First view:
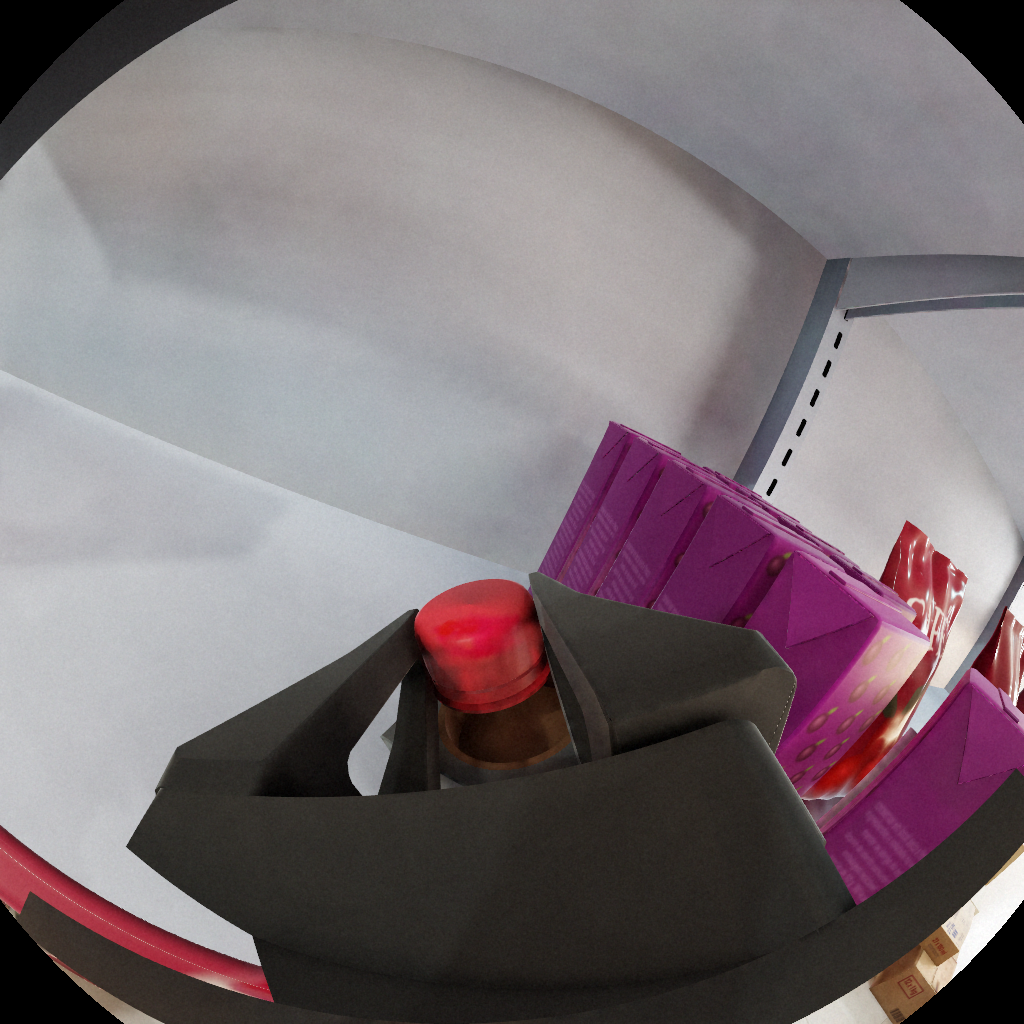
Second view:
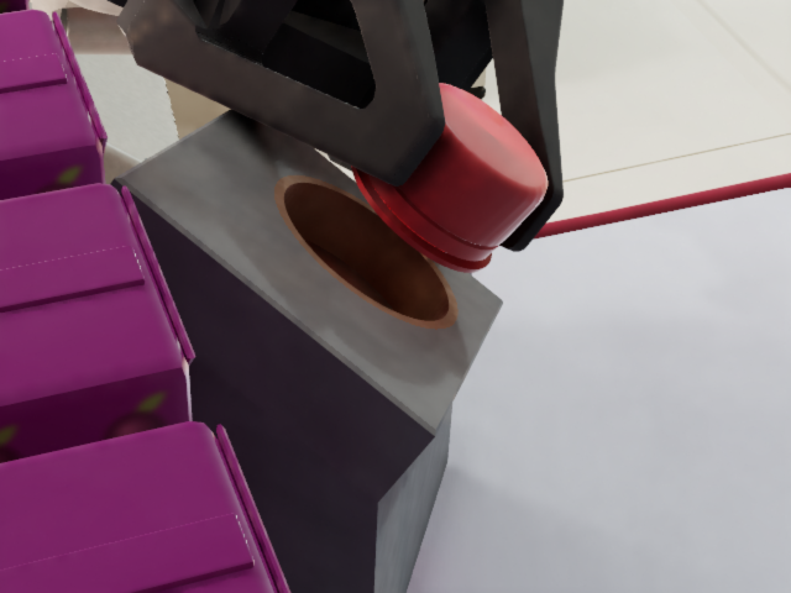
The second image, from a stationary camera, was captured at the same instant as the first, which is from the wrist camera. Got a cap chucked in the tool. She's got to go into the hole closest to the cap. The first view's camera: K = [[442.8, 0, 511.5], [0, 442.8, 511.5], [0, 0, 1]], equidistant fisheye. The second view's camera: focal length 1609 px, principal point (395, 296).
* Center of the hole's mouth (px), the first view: (512, 705)
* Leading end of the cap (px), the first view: (492, 671)
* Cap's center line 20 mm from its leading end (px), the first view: (471, 607)
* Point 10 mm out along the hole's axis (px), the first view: (503, 681)
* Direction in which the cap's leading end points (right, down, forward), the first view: [0.23, 0.93, 0.29]
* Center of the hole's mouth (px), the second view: (367, 250)
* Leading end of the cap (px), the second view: (418, 210)
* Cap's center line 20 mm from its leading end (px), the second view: (487, 135)
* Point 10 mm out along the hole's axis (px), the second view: (398, 211)
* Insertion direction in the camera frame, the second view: [-0.59, 0.72, 0.36]
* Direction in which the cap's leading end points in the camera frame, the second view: [-0.62, 0.66, 0.42]
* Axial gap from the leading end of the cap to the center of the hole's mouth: 12.6 mm
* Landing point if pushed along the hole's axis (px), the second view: (379, 259)
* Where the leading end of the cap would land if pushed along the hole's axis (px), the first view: (504, 702)
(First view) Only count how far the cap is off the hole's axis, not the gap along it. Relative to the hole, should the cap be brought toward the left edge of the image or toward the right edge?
It should be brought toward the right edge.
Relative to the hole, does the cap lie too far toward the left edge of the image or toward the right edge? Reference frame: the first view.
It lies too far toward the left edge.
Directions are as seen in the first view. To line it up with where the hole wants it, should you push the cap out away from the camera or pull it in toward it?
Pull in
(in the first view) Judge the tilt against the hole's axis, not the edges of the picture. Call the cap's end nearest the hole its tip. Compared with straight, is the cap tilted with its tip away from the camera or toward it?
It's tilted with its tip toward the camera.
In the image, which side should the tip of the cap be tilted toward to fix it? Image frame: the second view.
Right
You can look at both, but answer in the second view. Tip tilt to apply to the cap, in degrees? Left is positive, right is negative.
-3°
